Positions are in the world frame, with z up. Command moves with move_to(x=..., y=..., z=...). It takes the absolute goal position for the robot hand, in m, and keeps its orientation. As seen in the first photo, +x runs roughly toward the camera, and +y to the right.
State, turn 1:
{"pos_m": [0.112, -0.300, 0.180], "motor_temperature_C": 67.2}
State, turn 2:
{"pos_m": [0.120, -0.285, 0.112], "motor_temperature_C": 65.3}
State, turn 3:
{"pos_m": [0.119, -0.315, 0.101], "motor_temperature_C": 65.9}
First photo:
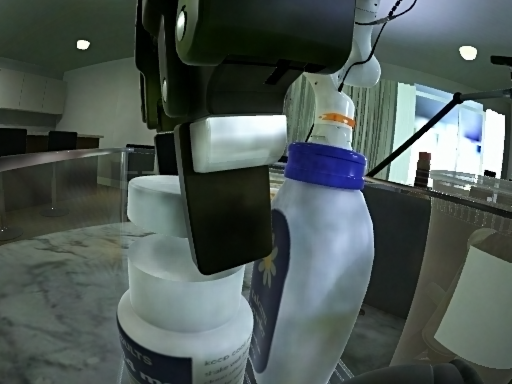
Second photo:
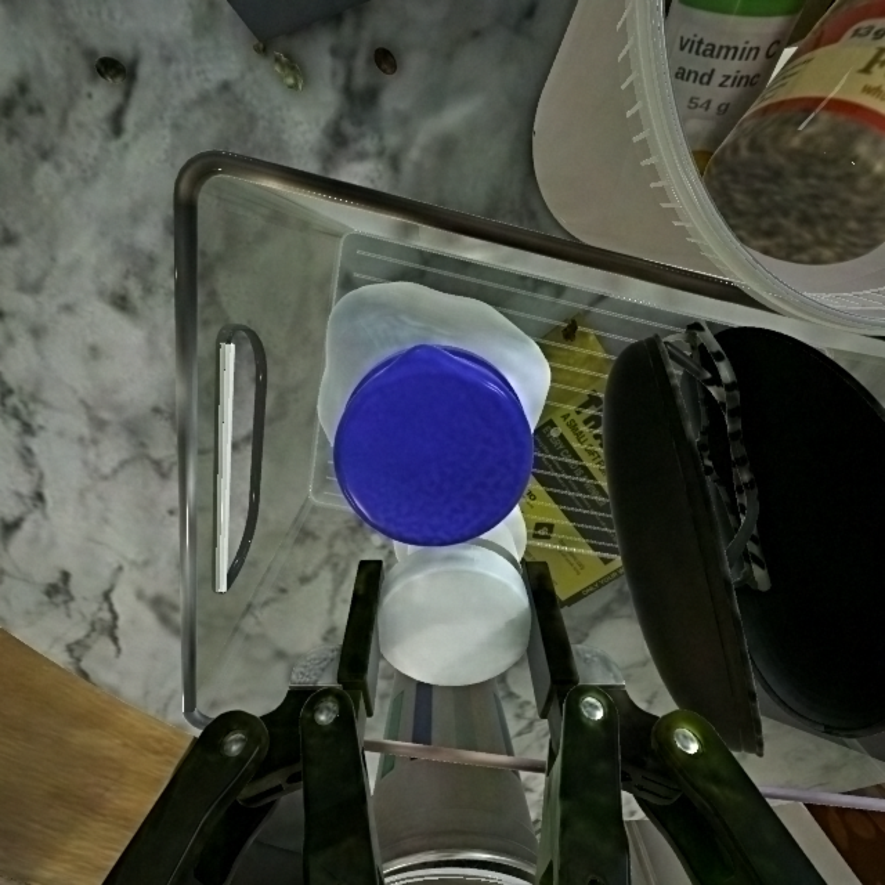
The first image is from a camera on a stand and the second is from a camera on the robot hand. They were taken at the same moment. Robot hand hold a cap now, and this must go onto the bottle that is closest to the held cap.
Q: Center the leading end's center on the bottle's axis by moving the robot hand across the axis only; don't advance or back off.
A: move_to(x=0.124, y=-0.316, z=0.101)

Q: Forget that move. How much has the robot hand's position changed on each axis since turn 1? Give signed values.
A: [0.007, -0.015, -0.079]

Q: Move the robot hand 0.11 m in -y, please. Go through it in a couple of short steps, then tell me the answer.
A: Now at [0.119, -0.315, 0.101]
Move by [0.000, -0.110, 0.000]
x: 0.119 + 0.000 = 0.119
y: -0.315 - 0.110 = -0.425
z: 0.101 + 0.000 = 0.101
=> move_to(x=0.119, y=-0.425, z=0.101)
